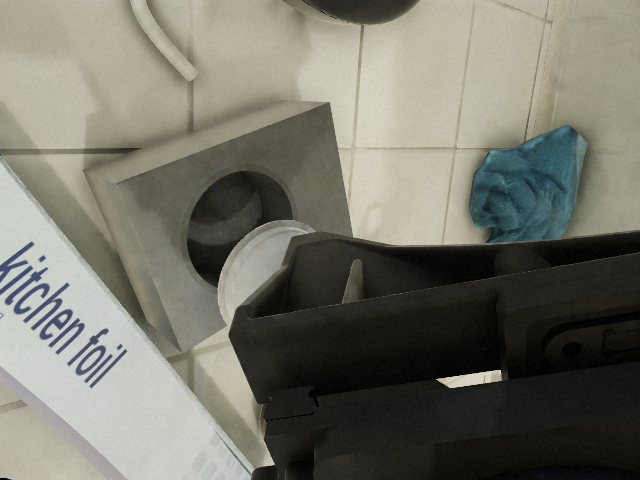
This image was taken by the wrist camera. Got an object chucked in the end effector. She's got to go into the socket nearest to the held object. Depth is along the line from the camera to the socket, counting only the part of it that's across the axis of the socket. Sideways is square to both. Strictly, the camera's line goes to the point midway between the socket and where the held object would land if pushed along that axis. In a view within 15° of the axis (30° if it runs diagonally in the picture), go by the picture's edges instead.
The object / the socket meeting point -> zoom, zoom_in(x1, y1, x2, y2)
zoom_in(30, 120, 320, 410)
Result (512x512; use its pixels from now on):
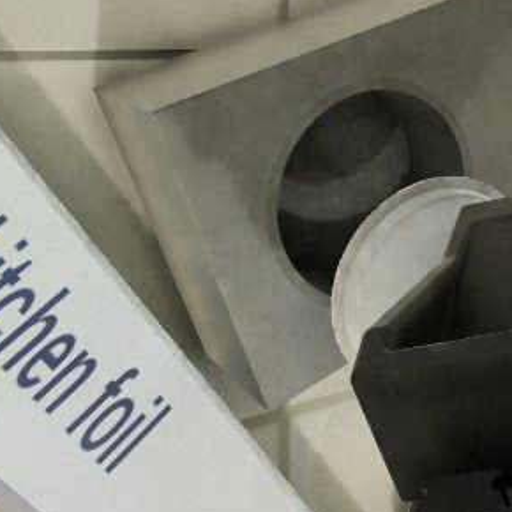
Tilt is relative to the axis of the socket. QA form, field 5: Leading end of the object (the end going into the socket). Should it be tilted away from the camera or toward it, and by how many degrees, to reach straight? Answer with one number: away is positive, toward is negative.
-4°
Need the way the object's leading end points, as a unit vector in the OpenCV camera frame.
[-0.57, -0.27, 0.78]
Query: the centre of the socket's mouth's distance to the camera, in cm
22.6 cm
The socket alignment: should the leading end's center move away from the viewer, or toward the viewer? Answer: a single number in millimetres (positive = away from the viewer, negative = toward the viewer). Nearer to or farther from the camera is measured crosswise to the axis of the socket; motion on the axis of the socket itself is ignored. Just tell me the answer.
+0.8
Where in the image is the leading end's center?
(436, 286)
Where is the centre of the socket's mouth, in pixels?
(378, 197)
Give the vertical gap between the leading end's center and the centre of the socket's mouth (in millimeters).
36.9 mm
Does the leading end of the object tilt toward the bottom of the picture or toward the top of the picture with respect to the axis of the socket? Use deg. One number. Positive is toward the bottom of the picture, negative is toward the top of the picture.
-4
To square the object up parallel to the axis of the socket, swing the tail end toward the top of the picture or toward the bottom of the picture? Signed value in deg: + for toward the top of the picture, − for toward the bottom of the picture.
+4
